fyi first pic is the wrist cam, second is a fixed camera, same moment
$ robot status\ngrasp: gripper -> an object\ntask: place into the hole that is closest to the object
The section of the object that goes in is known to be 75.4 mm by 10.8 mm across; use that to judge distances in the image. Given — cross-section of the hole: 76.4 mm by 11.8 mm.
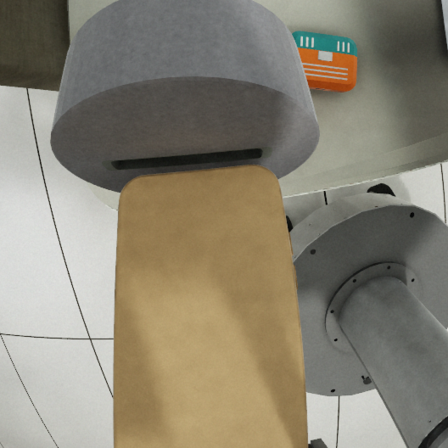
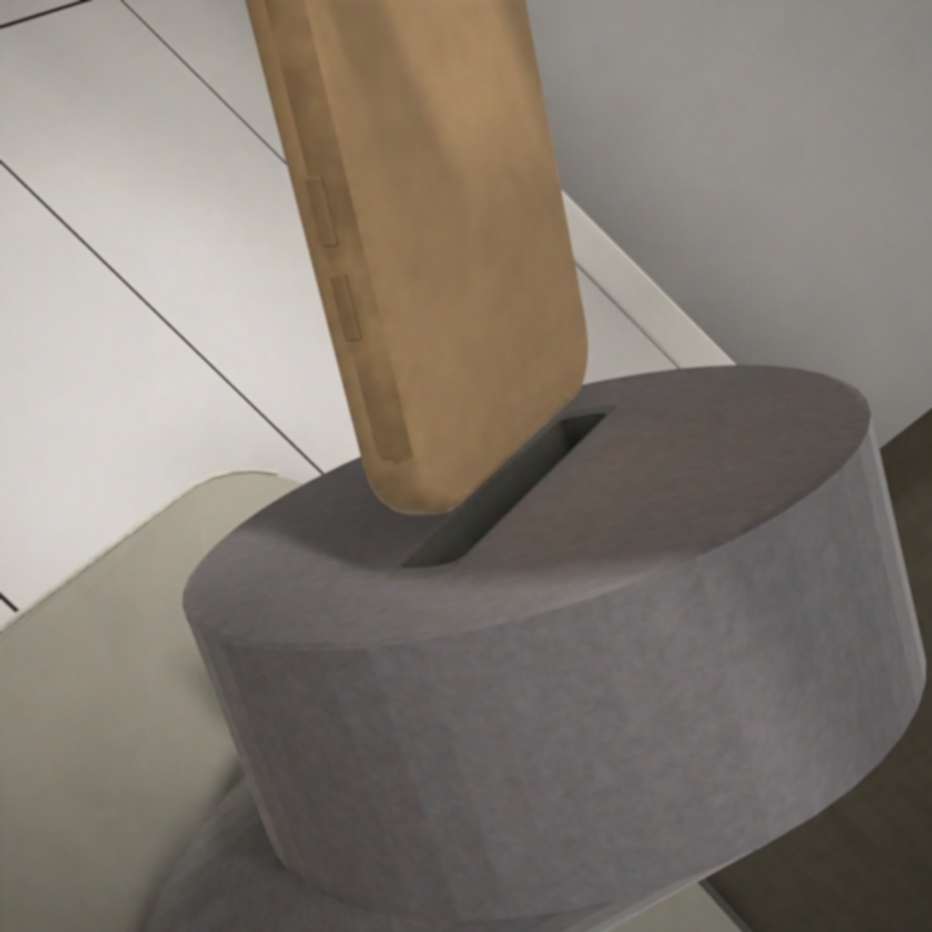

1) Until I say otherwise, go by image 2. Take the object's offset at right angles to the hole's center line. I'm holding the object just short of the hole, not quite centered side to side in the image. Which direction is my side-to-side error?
Leftward.

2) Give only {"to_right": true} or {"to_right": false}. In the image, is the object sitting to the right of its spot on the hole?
{"to_right": false}

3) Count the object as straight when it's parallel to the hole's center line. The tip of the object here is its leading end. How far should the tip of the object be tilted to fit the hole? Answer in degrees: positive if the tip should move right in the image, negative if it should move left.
+4°

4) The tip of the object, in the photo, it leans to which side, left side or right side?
left

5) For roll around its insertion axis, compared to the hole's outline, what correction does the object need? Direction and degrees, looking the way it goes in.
Counterclockwise 2°

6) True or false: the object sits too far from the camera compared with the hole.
False

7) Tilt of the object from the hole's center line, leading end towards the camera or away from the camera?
away

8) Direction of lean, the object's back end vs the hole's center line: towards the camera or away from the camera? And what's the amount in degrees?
towards, 4°
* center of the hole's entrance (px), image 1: (185, 160)
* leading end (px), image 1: (197, 172)
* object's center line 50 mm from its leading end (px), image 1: (203, 276)
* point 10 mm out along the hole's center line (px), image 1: (186, 178)
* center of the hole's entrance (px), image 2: (515, 481)
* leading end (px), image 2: (500, 452)
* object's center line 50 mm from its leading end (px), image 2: (443, 185)
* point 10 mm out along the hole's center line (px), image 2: (501, 433)
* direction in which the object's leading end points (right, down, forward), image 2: [0.21, 0.92, 0.34]
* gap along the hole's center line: 8.2 mm
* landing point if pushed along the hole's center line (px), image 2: (512, 492)
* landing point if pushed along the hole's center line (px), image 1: (197, 157)

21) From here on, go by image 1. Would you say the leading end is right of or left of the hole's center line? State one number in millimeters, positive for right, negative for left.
+5.6

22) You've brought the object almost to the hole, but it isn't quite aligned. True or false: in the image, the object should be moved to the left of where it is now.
True
